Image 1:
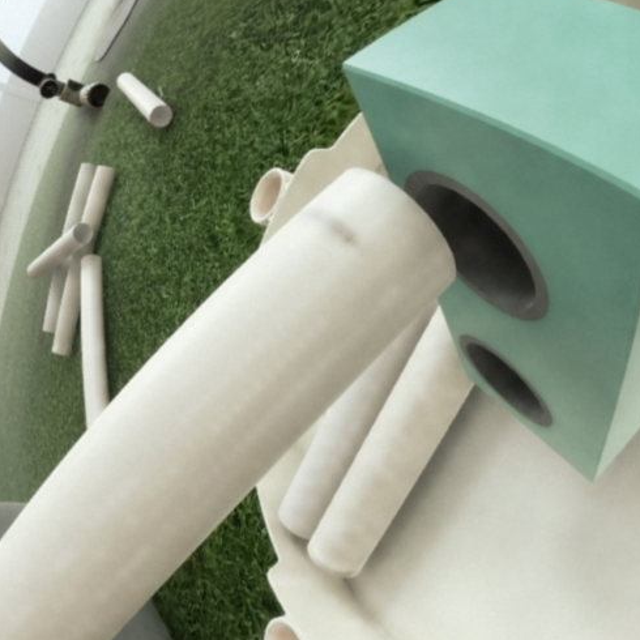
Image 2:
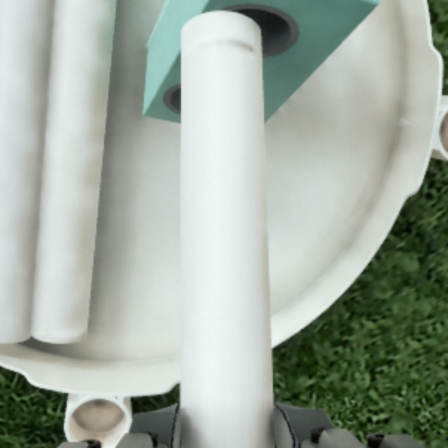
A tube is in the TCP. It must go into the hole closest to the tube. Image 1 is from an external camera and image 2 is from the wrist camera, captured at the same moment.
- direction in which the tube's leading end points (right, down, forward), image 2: [-0.02, -0.96, 0.27]
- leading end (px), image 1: x=398, y=227
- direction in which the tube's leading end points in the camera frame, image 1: [0.68, -0.71, 0.15]
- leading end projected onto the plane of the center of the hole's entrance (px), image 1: x=421, y=207
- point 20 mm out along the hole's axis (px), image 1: x=396, y=320
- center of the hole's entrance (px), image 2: x=251, y=32
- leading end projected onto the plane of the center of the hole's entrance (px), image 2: x=221, y=19
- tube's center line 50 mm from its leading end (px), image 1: x=208, y=416

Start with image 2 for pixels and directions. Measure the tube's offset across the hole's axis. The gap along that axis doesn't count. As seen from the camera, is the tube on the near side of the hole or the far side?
near

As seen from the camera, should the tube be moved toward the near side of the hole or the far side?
far
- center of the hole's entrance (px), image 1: x=473, y=249

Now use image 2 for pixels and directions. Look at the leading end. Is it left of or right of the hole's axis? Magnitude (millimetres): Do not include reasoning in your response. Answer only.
left, 11 mm

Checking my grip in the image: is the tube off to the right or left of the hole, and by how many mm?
Left, 11 mm
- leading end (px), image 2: x=221, y=34
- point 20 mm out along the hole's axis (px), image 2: x=249, y=79
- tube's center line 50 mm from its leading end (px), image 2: x=223, y=160

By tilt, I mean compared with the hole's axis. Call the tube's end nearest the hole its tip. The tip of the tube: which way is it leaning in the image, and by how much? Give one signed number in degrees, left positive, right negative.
3°

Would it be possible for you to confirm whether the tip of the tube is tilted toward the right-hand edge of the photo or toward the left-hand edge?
It is tilted toward the left-hand edge.

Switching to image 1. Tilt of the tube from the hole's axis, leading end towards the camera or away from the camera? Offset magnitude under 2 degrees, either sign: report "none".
away

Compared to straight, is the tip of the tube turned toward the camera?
No
